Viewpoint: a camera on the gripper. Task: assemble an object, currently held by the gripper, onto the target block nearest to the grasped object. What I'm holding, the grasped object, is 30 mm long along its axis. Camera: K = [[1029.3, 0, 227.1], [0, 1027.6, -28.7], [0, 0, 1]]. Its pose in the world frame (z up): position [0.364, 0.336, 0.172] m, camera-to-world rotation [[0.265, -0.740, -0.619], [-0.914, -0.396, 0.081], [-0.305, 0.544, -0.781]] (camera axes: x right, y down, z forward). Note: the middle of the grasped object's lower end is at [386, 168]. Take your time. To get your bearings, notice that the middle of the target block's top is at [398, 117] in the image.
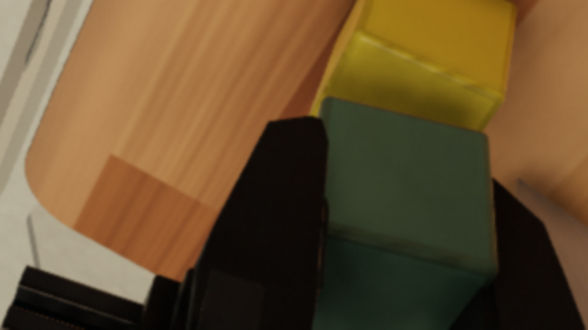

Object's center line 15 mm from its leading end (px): [381, 235]
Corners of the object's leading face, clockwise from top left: [323, 89], [491, 129], [443, 240], [290, 203]
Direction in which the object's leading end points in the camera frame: [0.17, -0.56, 0.81]
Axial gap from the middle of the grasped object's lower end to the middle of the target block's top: 14 mm
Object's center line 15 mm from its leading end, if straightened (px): [368, 233]
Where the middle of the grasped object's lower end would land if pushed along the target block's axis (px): [399, 116]

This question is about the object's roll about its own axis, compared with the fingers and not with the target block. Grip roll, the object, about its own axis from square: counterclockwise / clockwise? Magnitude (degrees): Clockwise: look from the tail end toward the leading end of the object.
8° counterclockwise

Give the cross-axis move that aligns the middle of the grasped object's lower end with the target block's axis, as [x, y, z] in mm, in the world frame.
[-0.3, 0.1, 0.0]

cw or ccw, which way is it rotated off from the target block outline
ccw

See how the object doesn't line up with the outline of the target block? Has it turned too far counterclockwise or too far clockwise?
counterclockwise

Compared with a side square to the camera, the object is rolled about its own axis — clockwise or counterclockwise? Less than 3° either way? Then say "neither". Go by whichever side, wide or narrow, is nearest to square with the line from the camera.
Clockwise

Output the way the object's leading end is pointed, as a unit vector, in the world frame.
[-0.04, 0.13, -0.99]

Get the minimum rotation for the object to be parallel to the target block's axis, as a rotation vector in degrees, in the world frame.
[-8, -2, 0]

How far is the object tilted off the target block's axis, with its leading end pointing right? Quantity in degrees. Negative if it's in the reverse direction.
-8

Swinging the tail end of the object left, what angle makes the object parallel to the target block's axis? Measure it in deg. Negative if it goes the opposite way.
+8
